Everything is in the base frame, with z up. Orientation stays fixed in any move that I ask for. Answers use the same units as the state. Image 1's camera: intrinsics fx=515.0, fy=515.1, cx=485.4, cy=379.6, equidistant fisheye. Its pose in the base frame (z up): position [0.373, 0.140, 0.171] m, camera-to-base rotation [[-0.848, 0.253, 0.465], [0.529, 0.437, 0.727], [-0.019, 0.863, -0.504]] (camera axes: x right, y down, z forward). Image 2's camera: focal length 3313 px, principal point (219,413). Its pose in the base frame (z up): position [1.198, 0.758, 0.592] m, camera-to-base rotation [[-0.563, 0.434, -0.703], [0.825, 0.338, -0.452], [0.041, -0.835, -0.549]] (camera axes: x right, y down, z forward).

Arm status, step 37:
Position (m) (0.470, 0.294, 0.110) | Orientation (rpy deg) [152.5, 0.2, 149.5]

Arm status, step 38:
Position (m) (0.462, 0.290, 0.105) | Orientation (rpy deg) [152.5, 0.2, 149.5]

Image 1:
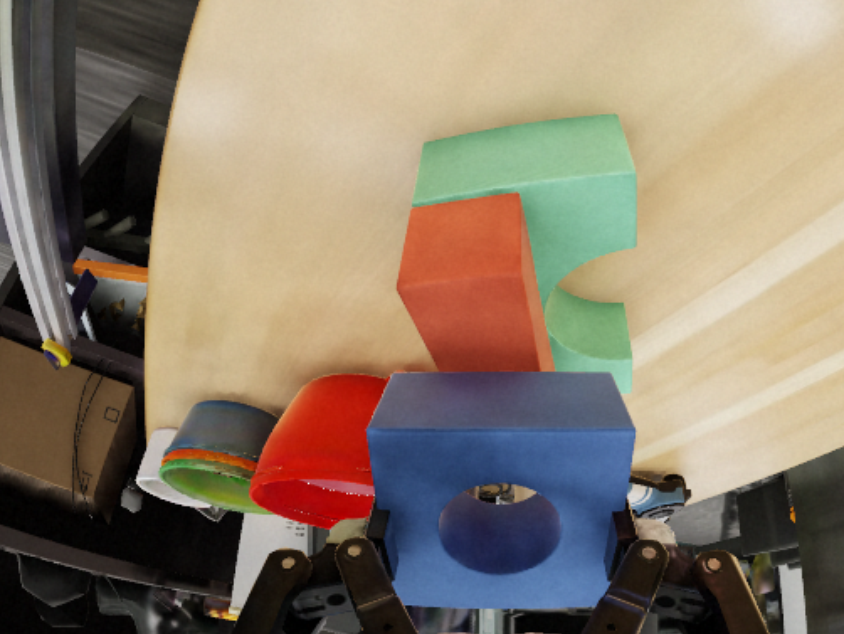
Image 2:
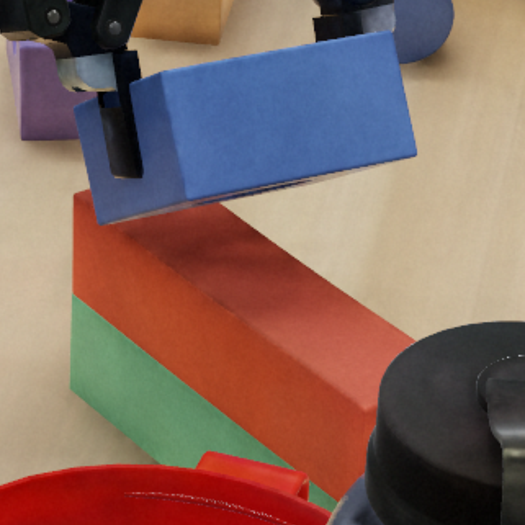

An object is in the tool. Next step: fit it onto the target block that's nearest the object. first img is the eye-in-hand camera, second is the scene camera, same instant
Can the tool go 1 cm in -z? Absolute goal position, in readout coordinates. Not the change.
(0.462, 0.290, 0.095)
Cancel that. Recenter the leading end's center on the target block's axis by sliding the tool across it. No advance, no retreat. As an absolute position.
(0.464, 0.295, 0.105)
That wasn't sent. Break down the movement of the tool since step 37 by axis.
(-0.008, -0.004, -0.005)
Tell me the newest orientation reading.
[152.5, 0.2, 149.5]
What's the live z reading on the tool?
0.105 m
